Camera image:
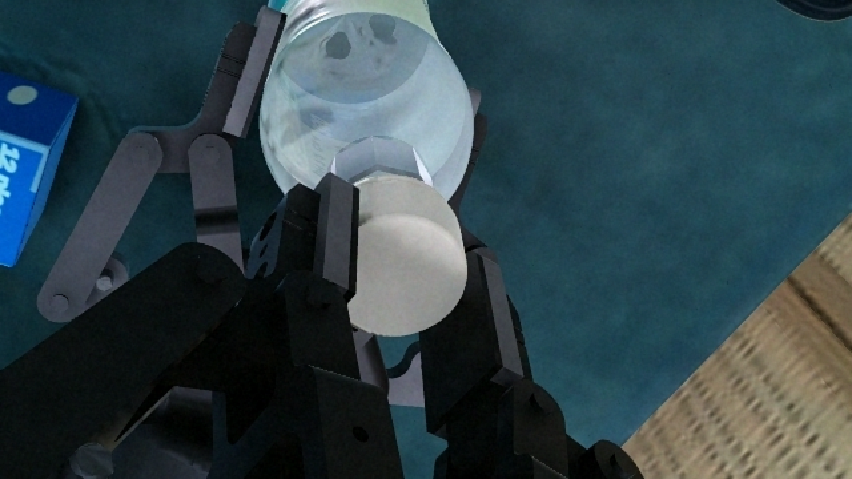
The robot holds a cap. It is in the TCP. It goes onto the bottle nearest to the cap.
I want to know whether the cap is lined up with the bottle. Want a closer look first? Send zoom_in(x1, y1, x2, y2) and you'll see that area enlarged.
zoom_in(250, 110, 490, 350)
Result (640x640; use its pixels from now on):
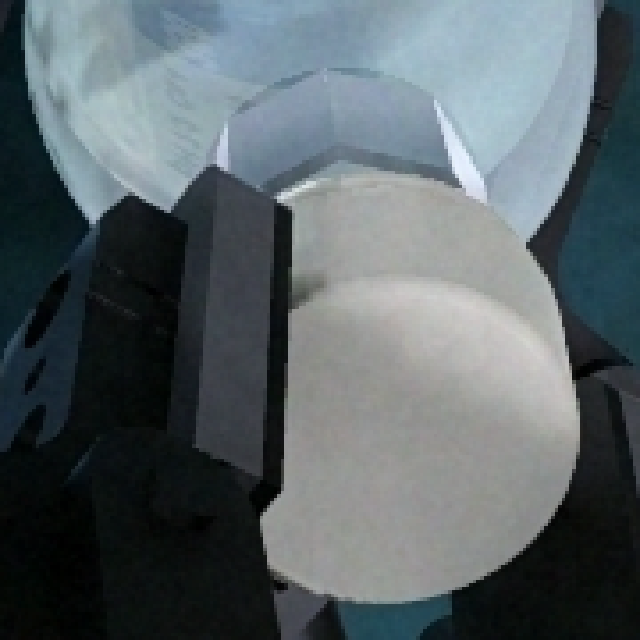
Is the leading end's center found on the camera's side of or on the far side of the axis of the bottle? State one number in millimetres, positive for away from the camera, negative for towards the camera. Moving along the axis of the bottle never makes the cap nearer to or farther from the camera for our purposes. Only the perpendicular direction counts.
3.2
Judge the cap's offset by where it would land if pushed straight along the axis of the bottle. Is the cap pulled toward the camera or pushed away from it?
pushed
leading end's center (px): (370, 330)
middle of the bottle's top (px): (355, 281)
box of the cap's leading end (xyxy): [191, 170, 547, 479]
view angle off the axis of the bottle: 30 deg
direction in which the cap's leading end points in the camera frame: [-0.11, -0.50, 0.86]
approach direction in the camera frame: [-0.13, -0.51, 0.85]
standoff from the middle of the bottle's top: 3.0 mm
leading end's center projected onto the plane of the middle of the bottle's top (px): (367, 312)
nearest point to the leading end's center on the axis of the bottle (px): (358, 298)
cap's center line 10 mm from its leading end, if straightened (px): (382, 393)
